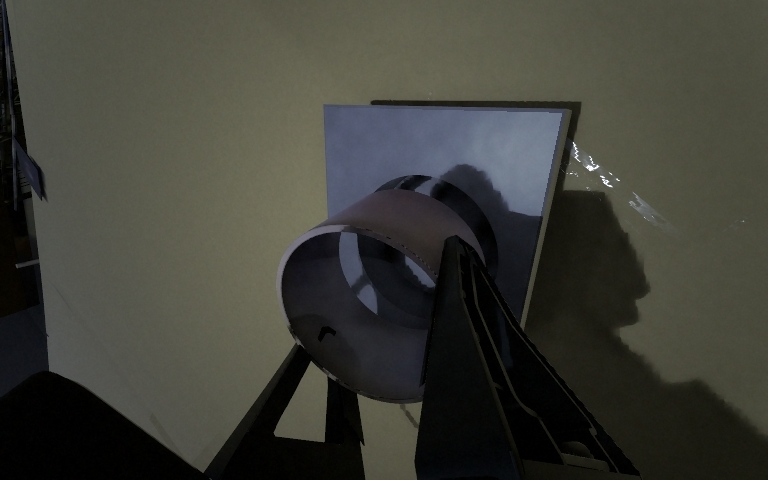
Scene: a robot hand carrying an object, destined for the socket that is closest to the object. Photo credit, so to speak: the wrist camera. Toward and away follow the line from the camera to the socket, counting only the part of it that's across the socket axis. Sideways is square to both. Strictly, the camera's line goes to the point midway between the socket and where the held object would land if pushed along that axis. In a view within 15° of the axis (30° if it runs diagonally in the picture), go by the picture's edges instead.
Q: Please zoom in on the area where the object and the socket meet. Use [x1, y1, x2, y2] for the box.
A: [270, 120, 570, 420]
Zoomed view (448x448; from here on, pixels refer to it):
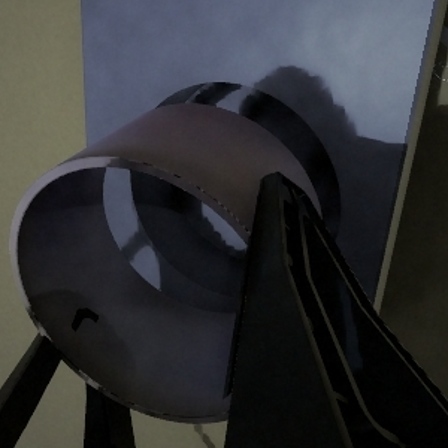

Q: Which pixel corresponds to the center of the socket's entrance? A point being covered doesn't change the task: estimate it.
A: [223, 196]

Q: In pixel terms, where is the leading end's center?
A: [199, 219]

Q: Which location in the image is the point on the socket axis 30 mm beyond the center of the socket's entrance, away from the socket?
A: [182, 228]

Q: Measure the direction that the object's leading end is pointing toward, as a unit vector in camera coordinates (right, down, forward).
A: [0.41, -0.39, 0.83]

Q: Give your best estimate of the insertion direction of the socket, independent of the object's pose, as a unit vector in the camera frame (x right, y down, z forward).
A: [0.51, -0.30, 0.80]

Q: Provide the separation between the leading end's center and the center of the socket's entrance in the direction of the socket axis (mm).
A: 14.4 mm

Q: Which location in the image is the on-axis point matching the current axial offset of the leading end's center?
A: [205, 211]

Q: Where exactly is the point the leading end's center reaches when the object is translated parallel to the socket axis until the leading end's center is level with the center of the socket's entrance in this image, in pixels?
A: [217, 205]

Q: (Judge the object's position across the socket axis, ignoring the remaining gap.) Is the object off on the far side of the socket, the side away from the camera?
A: Yes

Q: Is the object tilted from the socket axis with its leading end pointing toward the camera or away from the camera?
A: away

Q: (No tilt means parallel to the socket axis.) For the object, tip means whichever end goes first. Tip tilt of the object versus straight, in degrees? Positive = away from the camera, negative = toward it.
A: +2°

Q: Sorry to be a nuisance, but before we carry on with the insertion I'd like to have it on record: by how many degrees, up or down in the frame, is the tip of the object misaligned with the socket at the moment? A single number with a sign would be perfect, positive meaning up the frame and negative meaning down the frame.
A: +7°

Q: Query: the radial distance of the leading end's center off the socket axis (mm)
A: 4.2 mm
